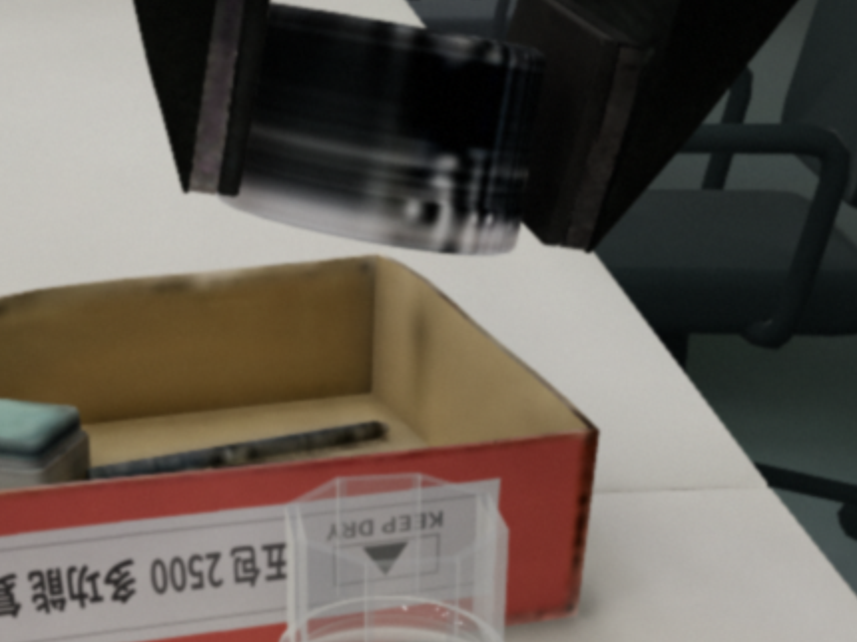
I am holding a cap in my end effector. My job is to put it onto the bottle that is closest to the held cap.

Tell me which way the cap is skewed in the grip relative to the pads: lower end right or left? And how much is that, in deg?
Left, 0.5°
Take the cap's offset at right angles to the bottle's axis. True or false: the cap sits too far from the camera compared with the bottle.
False
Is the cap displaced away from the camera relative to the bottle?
No
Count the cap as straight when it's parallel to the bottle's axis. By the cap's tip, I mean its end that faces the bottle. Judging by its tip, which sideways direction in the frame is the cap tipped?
Left
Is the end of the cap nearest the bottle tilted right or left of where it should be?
left
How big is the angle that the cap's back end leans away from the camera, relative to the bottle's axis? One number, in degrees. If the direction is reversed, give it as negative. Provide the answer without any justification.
+7.9
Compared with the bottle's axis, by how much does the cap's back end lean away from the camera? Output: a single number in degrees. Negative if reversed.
+7.9
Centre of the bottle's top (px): (394, 515)
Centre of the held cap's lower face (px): (365, 222)
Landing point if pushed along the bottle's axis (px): (363, 532)
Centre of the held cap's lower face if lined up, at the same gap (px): (399, 211)
